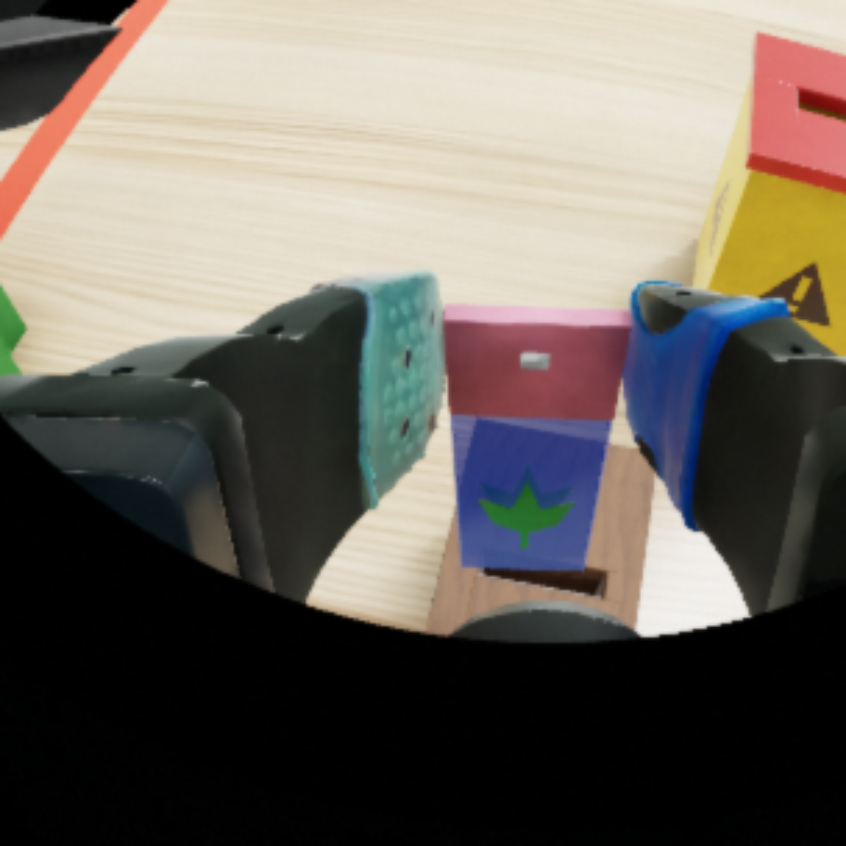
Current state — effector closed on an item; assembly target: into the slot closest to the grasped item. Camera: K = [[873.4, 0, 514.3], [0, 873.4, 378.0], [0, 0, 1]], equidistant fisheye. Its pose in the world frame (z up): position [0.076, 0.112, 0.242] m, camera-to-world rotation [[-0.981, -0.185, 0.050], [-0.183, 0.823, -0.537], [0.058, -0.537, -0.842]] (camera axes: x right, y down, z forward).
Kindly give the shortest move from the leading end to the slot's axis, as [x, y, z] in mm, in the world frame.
[-4.8, -4.3, 0.0]
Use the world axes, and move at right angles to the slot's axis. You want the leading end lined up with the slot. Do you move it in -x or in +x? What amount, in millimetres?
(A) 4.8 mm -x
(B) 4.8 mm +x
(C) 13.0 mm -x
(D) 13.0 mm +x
A
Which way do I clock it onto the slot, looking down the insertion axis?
Clockwise
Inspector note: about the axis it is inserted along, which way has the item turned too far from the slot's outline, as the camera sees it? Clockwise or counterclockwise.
counterclockwise
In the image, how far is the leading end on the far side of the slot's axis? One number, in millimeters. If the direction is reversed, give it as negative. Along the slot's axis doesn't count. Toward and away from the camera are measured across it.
-4.5
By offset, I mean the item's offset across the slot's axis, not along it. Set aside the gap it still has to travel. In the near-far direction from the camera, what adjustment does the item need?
Move it farther from the camera.
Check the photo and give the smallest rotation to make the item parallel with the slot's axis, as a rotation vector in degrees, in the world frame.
[-6, -3, 0]
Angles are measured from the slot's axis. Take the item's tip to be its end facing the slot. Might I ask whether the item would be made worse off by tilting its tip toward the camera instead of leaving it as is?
Yes
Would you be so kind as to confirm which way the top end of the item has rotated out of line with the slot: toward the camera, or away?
Away
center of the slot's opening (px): (542, 573)
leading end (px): (522, 562)
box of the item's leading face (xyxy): [460, 553, 584, 571]
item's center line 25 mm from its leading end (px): (526, 502)
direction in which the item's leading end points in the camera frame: [-0.02, 0.62, 0.78]
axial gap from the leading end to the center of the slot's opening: 15.8 mm
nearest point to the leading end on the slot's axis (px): (548, 548)
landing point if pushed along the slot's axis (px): (518, 587)
